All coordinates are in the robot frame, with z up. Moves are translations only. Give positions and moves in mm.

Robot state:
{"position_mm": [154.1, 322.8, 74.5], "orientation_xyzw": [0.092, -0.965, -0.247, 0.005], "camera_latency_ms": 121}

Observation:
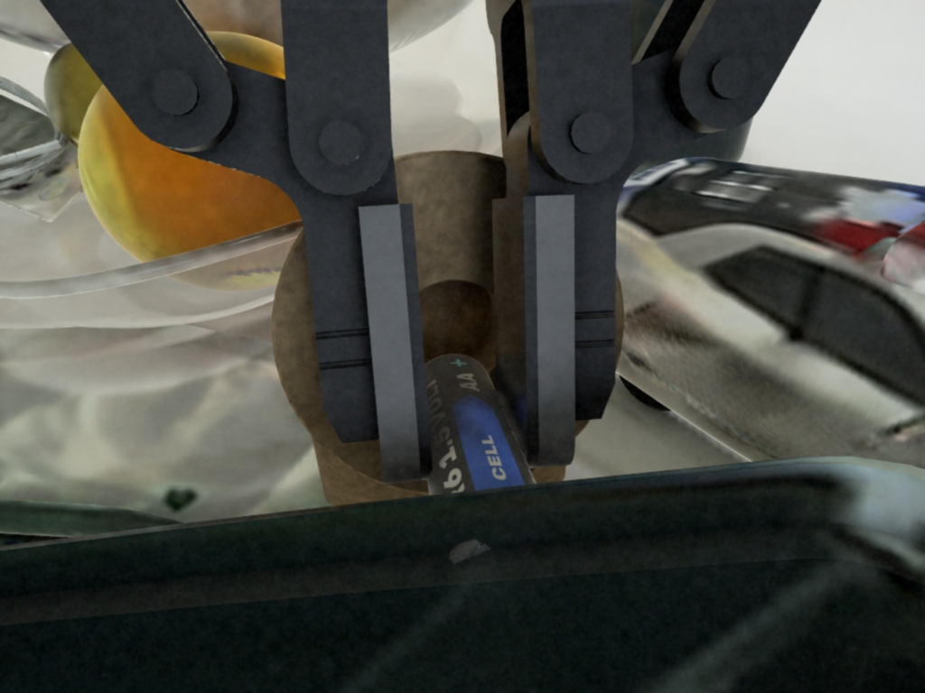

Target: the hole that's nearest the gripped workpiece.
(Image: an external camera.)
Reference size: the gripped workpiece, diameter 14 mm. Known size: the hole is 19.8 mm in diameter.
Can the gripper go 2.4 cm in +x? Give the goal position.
[178.1, 322.8, 74.5]
